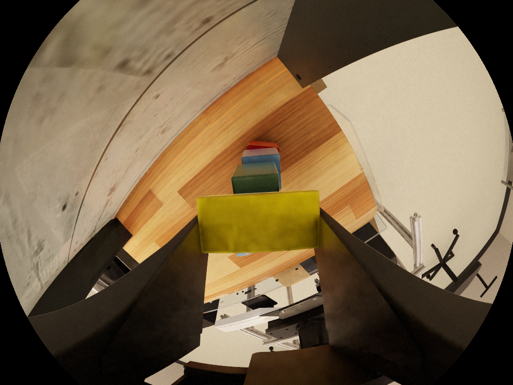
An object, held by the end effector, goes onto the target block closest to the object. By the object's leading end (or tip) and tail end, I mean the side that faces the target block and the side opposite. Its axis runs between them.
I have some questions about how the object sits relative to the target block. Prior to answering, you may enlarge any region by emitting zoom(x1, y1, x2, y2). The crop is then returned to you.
zoom(220, 140, 360, 280)
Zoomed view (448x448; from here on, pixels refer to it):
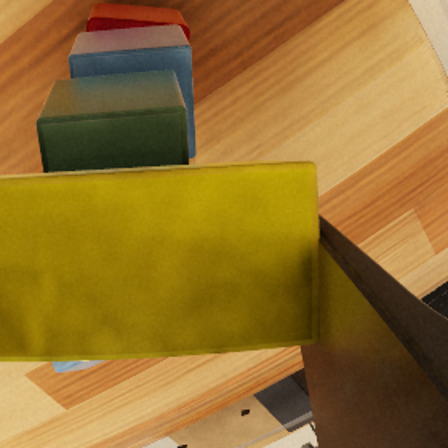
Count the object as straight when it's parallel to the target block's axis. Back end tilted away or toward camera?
toward
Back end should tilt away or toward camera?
away
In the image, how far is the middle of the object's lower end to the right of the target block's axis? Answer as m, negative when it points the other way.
+0.002
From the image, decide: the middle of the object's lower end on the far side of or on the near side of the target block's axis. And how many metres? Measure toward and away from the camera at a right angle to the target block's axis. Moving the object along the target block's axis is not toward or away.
Far side, 0.009 m
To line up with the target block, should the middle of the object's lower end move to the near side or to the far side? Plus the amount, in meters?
Near side, 0.009 m
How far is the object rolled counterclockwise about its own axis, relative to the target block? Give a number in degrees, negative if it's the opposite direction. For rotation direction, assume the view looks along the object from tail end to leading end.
-1.7
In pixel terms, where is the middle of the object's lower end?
[126, 241]
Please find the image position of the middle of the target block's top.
[117, 182]
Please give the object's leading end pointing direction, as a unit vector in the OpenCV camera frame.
[0.03, -0.02, 1.00]
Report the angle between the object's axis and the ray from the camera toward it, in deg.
8.4°
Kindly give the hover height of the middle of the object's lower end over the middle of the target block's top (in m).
0.007 m
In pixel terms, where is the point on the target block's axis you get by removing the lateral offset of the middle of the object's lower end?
[116, 198]
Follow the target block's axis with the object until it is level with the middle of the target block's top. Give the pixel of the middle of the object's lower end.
[127, 224]
